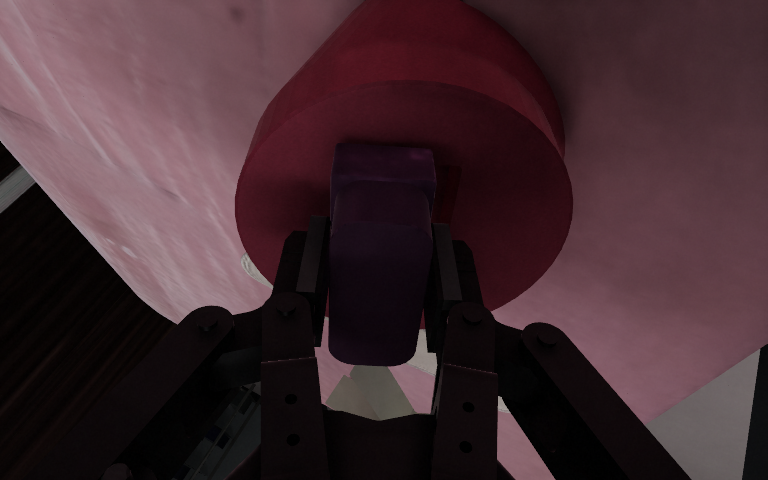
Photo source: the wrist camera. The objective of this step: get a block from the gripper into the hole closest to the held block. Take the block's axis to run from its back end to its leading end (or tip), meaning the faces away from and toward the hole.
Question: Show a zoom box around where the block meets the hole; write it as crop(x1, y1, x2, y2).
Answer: crop(200, 40, 560, 400)
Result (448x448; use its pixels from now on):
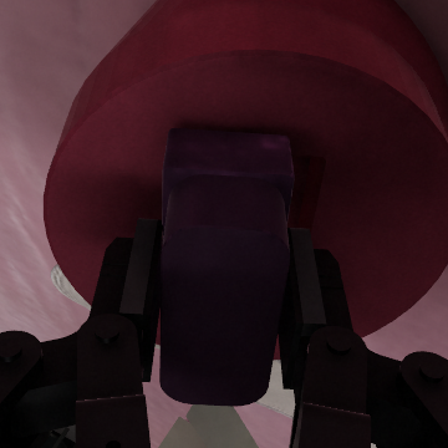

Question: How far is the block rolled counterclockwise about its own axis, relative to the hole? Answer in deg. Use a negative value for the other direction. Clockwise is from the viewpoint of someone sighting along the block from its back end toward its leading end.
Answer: 0

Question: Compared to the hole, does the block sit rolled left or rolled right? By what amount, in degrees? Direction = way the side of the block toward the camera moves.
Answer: 0°

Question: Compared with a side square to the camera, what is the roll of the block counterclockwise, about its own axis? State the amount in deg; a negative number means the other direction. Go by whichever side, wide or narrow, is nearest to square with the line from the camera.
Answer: -3

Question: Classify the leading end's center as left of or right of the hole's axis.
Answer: Left

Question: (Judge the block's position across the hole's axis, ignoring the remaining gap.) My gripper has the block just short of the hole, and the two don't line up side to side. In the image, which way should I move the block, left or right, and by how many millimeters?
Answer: Right, 9.0 mm

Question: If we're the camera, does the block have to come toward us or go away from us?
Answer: away from us

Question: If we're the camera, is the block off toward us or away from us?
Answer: toward us

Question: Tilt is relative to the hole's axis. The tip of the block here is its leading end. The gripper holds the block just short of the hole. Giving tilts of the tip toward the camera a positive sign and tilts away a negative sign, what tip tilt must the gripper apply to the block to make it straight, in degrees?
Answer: +6°
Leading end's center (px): [221, 229]
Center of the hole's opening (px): [251, 240]
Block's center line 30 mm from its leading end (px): [219, 301]
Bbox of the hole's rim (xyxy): [191, 148, 327, 313]
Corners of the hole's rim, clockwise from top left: [198, 148], [327, 157], [293, 313], [191, 307]
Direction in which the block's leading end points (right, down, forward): [0.00, -0.62, 0.78]
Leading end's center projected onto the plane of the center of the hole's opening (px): [222, 211]
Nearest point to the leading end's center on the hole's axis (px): [252, 258]
